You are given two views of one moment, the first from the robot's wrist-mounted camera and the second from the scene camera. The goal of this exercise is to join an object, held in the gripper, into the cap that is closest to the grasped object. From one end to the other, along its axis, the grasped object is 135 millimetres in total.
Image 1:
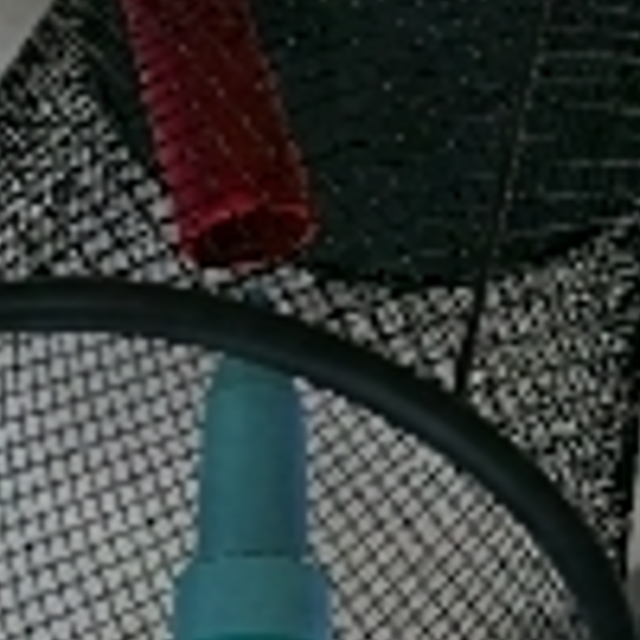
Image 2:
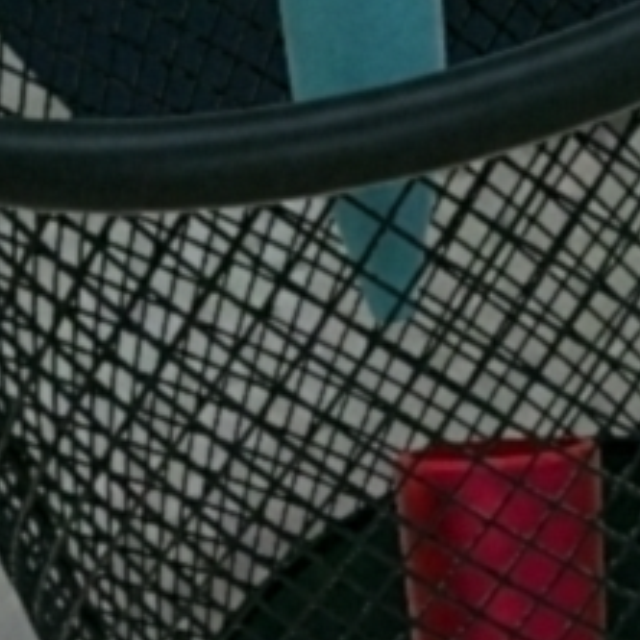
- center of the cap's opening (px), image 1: [250, 238]
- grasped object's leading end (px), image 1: [255, 292]
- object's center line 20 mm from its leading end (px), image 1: [253, 450]
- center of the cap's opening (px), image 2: [495, 448]
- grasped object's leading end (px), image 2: [393, 318]
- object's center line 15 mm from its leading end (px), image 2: [373, 121]
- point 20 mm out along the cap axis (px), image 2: [475, 191]
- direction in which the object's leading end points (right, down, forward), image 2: [0.08, 0.87, 0.48]
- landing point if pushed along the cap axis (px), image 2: [406, 464]
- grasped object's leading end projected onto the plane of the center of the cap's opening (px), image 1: [232, 208]
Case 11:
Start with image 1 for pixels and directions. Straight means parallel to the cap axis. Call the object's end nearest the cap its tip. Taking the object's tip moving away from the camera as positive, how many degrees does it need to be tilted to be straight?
-9°
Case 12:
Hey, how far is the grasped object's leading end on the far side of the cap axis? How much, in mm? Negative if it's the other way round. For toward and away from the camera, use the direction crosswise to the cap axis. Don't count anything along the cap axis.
-8.9
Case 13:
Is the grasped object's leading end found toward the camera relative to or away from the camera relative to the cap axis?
toward
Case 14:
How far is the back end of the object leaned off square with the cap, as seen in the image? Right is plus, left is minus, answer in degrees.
-13°
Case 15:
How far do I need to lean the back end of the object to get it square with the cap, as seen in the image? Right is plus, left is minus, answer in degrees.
13°
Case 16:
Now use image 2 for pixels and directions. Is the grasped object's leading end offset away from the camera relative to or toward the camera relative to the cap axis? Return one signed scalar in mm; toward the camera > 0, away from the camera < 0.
5.6
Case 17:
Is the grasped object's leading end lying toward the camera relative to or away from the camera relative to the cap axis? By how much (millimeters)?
toward, 5.6 mm
